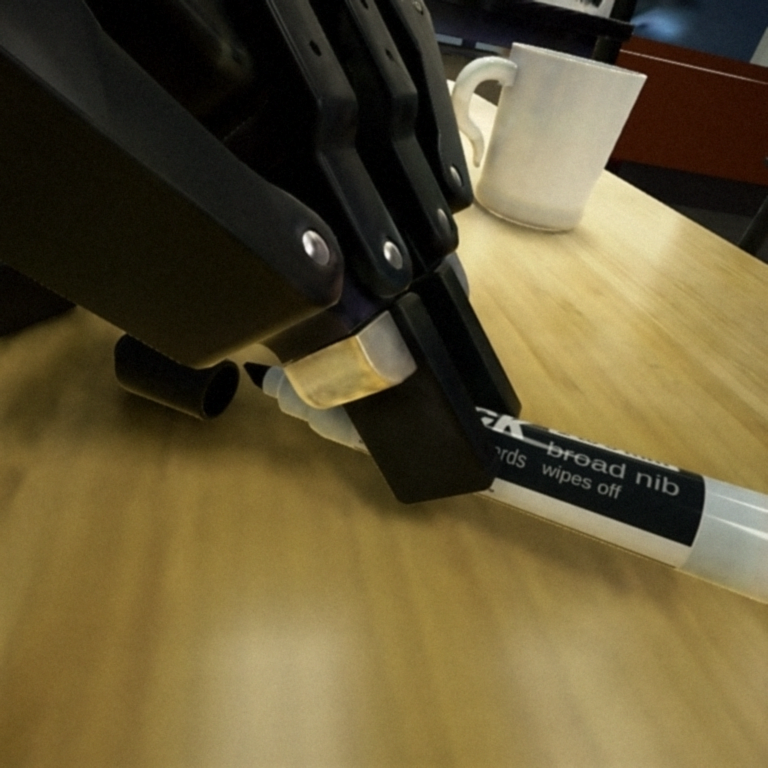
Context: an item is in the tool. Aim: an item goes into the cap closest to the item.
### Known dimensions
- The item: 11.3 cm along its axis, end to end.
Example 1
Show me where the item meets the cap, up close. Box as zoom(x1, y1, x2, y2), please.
zoom(120, 260, 320, 460)
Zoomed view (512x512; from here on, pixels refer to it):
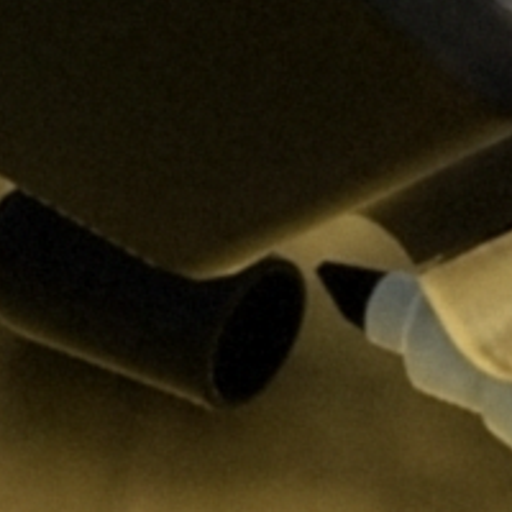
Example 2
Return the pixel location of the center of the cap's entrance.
(258, 336)
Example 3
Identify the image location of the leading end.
(321, 277)
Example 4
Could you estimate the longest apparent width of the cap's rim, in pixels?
140 px
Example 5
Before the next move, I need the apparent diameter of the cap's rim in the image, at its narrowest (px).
67 px
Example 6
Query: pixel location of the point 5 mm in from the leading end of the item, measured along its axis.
(368, 293)
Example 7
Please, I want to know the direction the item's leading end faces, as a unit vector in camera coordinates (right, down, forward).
[-0.91, -0.29, 0.29]
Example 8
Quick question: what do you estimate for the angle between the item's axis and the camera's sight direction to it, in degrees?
59 deg
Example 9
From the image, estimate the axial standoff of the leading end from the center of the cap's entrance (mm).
4.6 mm
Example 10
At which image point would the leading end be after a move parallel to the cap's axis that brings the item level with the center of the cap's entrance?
(280, 259)
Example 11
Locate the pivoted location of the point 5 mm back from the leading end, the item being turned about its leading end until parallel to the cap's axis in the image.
(367, 298)
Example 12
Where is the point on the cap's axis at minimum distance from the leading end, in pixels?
(298, 356)
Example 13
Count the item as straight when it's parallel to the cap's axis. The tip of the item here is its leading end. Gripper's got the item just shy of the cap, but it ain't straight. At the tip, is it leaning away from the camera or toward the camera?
Away
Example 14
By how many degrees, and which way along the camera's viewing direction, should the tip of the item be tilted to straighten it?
4° toward the camera
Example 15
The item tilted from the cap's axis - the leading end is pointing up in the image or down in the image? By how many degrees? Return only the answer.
Down, 5 deg
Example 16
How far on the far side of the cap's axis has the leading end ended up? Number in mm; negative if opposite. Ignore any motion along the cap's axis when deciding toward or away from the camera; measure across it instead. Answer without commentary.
-2.8
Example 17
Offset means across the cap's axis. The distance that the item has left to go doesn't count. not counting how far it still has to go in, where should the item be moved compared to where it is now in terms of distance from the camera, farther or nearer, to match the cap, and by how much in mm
farther, 2.8 mm
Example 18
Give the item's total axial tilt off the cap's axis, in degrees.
6 deg
